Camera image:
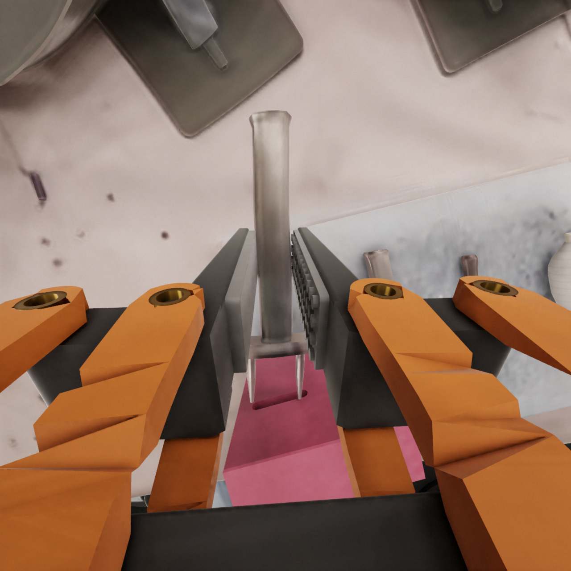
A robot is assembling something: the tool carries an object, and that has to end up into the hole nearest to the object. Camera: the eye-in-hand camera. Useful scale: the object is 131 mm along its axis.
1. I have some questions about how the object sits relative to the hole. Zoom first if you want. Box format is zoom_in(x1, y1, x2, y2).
zoom_in(140, 210, 420, 490)
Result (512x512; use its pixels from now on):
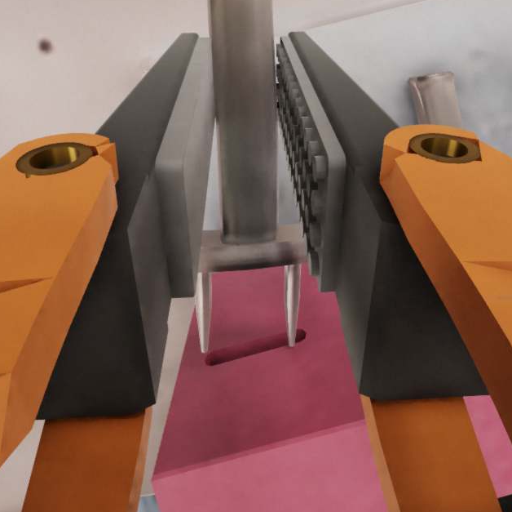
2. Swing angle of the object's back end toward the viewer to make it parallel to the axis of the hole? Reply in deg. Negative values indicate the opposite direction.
-7
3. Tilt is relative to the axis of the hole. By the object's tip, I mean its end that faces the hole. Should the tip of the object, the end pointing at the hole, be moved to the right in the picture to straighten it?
Yes
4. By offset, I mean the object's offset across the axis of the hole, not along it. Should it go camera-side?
No.
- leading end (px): [248, 348]
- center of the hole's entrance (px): [255, 347]
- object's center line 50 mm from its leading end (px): [242, 176]
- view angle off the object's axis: 54°
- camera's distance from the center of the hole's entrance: 14.3 cm
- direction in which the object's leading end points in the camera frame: [0.02, 0.98, 0.20]
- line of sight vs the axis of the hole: 60°
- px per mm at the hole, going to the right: 3.5
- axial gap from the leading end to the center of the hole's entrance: 0.003 m
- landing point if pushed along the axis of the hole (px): [250, 358]
